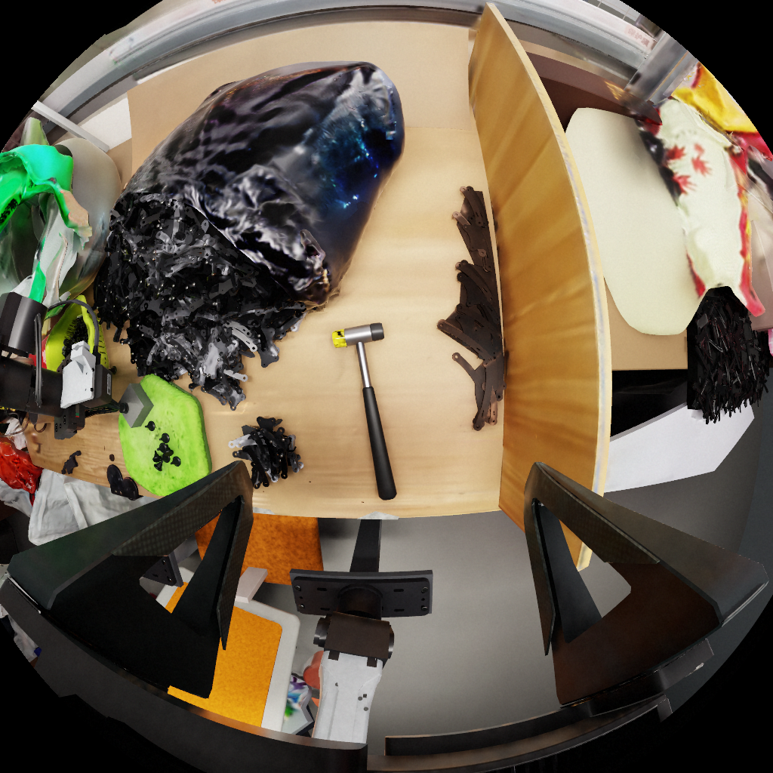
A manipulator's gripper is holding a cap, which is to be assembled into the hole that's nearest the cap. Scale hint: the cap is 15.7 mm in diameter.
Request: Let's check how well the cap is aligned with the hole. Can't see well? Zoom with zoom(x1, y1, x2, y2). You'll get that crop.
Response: zoom(70, 350, 170, 450)
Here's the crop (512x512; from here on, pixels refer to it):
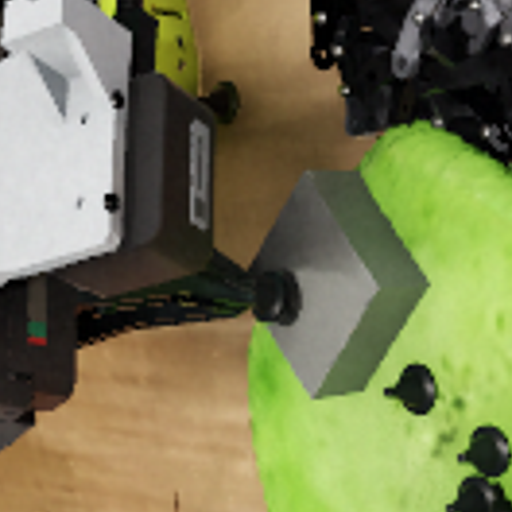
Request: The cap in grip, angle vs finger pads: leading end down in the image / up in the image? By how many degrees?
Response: Hard to tell from this view: probably between 21° up and 12° down. A closer look or another angle would help.
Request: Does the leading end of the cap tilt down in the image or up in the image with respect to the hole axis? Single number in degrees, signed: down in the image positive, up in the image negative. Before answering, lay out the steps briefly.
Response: Leading end at [273, 298]
10 mm back along its center line: [251, 290]
If it were straight, that would be at [250, 300]
The difference has a component of 9.9 px up in the image
At about 3.48 px/mm, that's 9.9 / 3.48 = 2.8 mm
Its back end leans asin(2.8 / 10) = 16° that way, so its leading end points down in the image
Answer: 16
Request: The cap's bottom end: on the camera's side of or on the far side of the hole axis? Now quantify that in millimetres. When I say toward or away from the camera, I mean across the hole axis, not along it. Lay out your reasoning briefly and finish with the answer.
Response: Leading end at [273, 298], hole at [284, 297]
Gap along the axis ≈ 4.6 mm
Pushed straight in, it lands at [283, 298]
Its miss has a component of 0.4 px away from the camera
Scale that way ≈ 1.98 px/mm
Offset = 0.4 / 1.98 = 0.2 mm
Answer: far side, 0.2 mm
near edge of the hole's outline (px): [301, 296]
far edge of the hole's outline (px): [267, 299]
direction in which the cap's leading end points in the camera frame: [-0.02, 0.29, 0.96]
